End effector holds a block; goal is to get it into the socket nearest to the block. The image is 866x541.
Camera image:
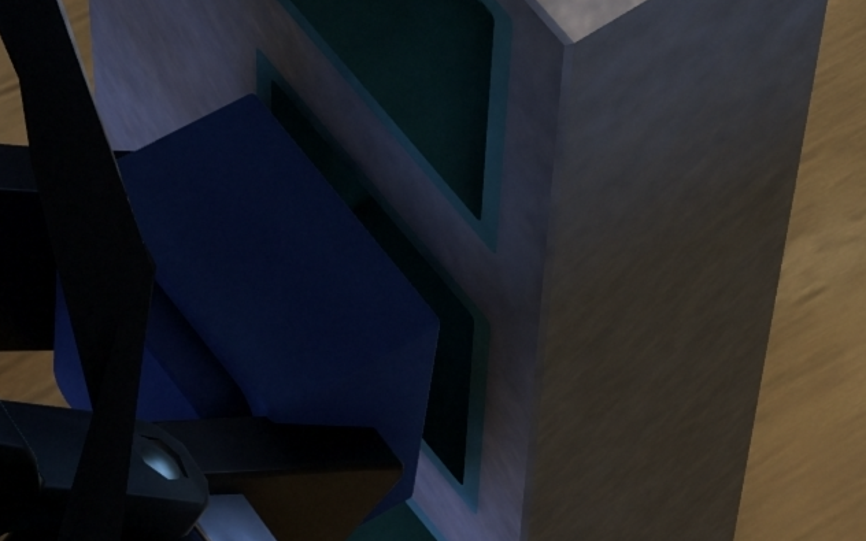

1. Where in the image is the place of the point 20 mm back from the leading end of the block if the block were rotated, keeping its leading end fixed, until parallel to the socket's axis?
[164, 399]
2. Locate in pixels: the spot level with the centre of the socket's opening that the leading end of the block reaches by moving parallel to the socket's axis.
[368, 276]
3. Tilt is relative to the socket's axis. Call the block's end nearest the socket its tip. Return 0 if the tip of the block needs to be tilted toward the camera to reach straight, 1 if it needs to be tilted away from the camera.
0
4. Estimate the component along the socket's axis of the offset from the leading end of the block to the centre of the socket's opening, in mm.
3.9 mm
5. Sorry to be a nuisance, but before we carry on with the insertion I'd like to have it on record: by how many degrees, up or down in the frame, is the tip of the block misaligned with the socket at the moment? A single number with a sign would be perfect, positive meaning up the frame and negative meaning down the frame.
-3.0°
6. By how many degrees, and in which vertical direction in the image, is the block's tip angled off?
3.0° down
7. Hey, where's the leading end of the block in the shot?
[335, 296]
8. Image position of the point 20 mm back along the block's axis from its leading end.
[162, 387]
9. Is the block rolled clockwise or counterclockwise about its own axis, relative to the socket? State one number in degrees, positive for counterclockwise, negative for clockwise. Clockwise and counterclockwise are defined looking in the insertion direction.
0.6
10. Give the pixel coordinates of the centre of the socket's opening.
[368, 285]
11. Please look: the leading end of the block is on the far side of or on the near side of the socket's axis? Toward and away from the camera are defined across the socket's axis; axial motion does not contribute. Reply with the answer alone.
Near side
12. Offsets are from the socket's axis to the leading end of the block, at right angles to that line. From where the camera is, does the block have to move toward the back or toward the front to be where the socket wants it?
back
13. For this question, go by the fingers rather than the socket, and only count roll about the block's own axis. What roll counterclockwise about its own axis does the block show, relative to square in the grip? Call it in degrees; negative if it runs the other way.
2.5
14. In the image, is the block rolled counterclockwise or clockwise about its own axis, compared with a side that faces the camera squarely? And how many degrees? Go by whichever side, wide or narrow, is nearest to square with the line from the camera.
Counterclockwise, 27.6°
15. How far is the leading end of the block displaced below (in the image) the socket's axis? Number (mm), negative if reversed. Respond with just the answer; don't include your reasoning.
-0.8
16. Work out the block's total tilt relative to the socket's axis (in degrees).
4.8°
